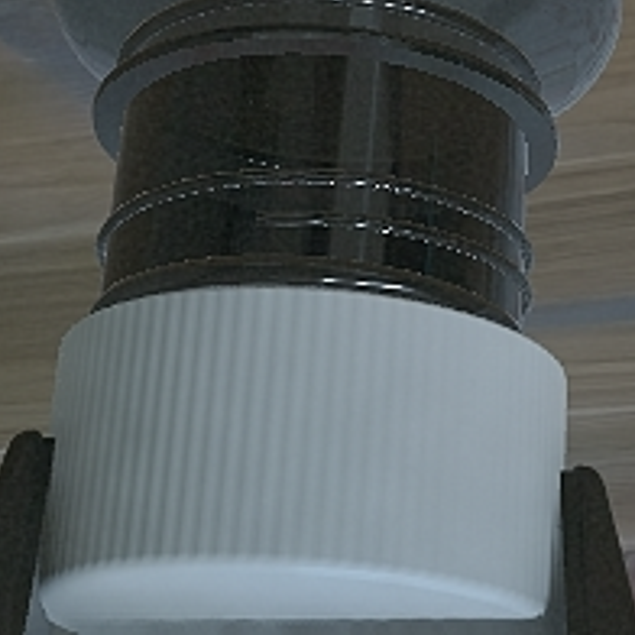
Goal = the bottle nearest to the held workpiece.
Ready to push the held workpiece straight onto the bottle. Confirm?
Not yet. Move the held workpiece 2.1 mm farther from the camera. Then guide it straight on.
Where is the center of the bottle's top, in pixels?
(307, 357)
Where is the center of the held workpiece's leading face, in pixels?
(312, 371)
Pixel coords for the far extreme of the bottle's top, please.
(302, 420)
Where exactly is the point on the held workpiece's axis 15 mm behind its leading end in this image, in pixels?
(298, 576)
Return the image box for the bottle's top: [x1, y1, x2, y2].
[87, 278, 527, 421]
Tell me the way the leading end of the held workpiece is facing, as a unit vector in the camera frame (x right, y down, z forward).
[0.05, -0.89, 0.44]
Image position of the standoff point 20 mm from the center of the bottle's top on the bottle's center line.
(285, 628)
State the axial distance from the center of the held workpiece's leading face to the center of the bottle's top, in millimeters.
1.8 mm
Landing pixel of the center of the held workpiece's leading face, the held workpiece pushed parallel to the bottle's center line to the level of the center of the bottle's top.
(314, 348)
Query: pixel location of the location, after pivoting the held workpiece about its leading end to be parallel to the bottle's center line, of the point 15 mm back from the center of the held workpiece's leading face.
(296, 576)
